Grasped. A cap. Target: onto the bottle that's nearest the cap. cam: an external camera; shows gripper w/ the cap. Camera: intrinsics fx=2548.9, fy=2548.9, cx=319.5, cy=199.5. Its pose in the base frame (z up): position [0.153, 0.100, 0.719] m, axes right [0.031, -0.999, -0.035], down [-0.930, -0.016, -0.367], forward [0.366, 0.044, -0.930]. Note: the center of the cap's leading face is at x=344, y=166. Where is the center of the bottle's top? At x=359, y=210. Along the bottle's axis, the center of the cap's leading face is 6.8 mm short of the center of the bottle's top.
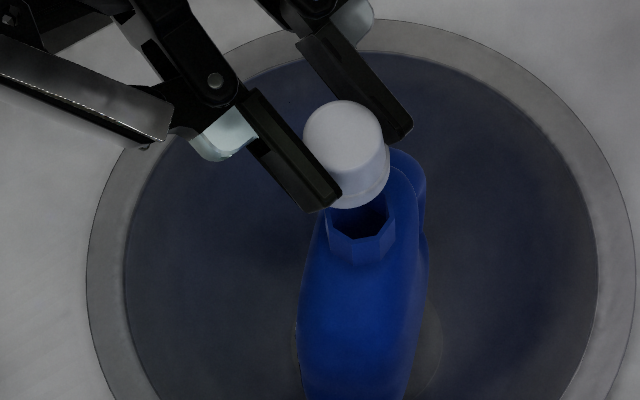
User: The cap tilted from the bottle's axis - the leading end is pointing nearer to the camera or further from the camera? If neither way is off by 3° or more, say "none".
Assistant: none

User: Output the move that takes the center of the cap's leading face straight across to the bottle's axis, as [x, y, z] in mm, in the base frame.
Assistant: [-10.4, -4.3, 0.0]

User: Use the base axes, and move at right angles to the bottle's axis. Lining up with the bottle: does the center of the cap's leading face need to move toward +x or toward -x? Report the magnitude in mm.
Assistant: -x, 10 mm

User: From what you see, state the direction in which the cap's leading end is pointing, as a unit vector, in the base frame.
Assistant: [0.01, 0.00, -1.00]

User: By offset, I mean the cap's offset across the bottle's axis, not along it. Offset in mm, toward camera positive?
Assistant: -11 mm

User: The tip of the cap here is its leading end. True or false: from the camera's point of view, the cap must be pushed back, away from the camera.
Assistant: False
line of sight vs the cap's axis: 22°
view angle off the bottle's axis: 21°
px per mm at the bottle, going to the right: 3.6
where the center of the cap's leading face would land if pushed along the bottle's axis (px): x=345, y=175
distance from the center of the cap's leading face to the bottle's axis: 11 mm
